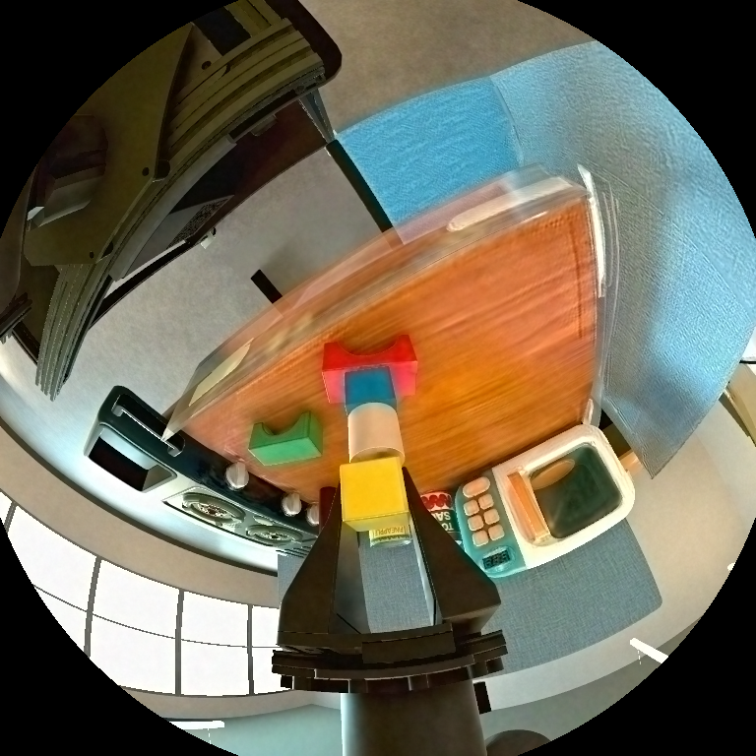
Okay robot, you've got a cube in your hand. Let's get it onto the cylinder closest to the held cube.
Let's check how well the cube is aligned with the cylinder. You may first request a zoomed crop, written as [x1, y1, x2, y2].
[320, 430, 450, 560]
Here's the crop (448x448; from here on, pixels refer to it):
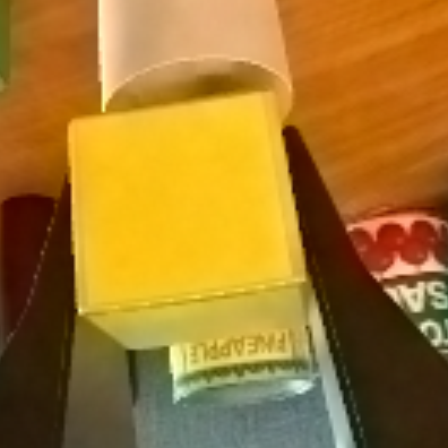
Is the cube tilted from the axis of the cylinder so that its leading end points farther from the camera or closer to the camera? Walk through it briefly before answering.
If it were straight, the cube would be seen about 61° from end-on
It's seen about 68° from end-on
Its back end leans 68 - 61 = 7° farther from the camera, so its leading end points closer to the camera
So: Closer
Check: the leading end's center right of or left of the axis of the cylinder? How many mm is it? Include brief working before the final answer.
Leading end at (185, 140), cylinder at (198, 112)
Gap along the axis ≈ 3.1 mm
Pushed straight on, it lands at (184, 122)
Its miss has a component of 15.8 px left
Scale that way ≈ 6.68 px/mm
Offset = 15.8 / 6.68 = 2.4 mm
So: Left, 2.4 mm
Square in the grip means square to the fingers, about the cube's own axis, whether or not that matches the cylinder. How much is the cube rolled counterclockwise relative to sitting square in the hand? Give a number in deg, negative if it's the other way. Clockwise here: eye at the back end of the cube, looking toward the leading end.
1
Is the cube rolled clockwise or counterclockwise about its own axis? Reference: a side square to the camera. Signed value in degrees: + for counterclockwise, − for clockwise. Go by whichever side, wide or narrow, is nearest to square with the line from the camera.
6
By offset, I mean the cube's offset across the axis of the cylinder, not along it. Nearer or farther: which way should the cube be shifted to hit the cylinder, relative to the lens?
Nearer
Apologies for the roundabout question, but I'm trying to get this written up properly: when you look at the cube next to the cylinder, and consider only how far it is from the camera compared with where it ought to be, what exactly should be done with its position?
Move it closer to the camera
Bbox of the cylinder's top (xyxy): [103, 59, 293, 157]
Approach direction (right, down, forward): [-0.10, -0.66, 0.74]
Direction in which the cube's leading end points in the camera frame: [-0.12, -0.74, 0.66]
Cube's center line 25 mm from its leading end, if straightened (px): (202, 295)
